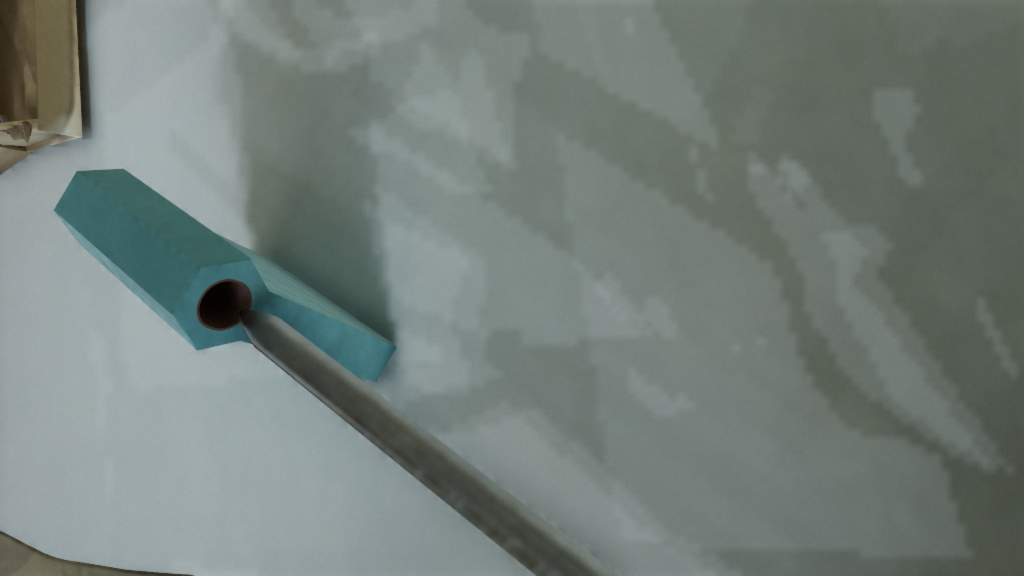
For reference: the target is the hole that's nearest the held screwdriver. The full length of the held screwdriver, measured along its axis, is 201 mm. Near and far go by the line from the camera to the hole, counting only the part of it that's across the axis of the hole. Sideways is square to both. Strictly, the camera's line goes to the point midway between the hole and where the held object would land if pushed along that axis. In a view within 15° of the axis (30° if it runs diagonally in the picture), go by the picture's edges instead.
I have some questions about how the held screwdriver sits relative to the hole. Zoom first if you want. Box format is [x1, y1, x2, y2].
[140, 260, 290, 410]
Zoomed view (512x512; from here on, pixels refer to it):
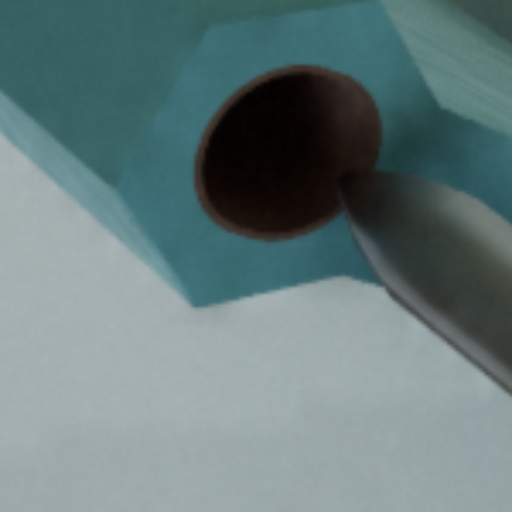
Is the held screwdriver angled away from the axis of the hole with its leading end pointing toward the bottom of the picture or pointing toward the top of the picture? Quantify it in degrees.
0 degrees
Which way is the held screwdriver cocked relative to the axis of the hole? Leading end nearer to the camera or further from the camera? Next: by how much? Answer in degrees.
Nearer, 4 degrees
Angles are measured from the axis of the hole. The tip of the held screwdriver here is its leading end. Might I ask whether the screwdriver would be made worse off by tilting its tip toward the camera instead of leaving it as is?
Yes
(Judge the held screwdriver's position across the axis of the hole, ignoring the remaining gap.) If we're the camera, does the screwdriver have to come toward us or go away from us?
toward us
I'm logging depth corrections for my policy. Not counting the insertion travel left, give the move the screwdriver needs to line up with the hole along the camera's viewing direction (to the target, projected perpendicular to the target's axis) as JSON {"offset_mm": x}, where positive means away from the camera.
{"offset_mm": -3}
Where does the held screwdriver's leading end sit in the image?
(350, 181)
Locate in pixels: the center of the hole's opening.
(290, 153)
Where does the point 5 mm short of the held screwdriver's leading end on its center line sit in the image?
(407, 227)
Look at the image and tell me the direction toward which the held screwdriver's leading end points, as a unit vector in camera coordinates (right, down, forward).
[-0.74, -0.43, 0.52]
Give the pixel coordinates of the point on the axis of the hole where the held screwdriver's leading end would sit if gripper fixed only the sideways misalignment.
(294, 157)
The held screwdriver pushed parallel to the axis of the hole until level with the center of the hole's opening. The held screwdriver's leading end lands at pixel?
(345, 177)
